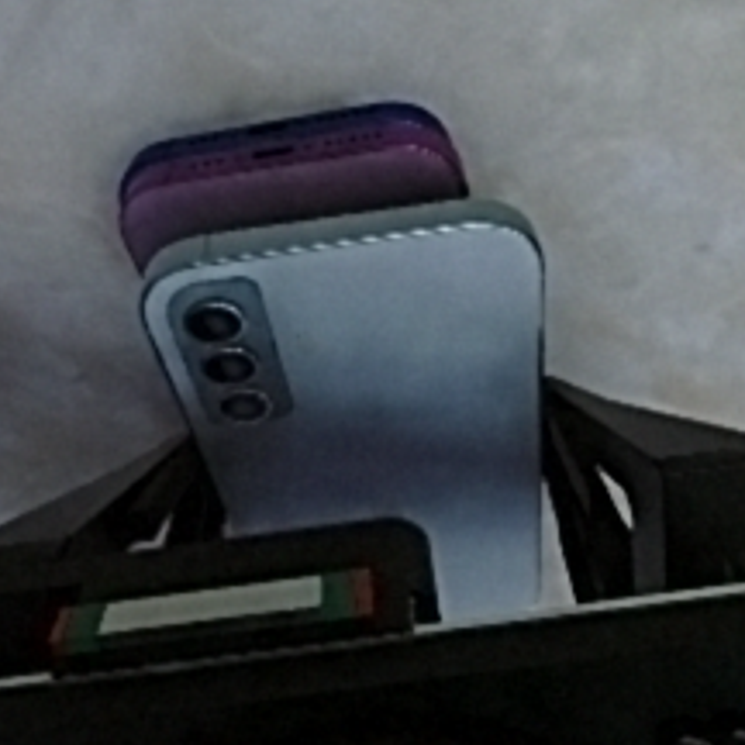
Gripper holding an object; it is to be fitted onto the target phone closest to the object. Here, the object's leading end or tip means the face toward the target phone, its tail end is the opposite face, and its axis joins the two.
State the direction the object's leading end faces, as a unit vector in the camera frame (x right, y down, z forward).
[-0.07, -0.65, 0.75]

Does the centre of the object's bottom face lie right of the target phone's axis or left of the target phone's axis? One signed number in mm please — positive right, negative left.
5.7

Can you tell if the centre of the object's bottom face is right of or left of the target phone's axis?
Right

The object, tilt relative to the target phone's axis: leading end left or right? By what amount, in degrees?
7° left

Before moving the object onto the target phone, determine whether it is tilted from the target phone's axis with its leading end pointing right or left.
Left

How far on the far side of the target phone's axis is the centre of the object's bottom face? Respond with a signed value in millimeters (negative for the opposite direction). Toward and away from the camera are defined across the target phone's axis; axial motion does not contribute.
-1.1

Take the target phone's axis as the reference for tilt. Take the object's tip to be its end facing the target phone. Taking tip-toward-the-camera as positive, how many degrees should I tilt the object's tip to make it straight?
-4 degrees

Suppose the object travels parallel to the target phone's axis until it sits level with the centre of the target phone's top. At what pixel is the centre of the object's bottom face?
(381, 417)

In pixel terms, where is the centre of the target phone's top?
(357, 419)

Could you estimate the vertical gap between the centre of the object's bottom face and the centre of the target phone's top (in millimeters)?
11.7

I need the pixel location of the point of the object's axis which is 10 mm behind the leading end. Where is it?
(382, 497)

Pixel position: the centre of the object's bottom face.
(379, 458)

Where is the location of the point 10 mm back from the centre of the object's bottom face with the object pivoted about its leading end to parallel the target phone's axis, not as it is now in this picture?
(377, 495)

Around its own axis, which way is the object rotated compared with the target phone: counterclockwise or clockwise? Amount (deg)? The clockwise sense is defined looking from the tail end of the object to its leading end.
6° clockwise

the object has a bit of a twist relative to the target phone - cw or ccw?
cw
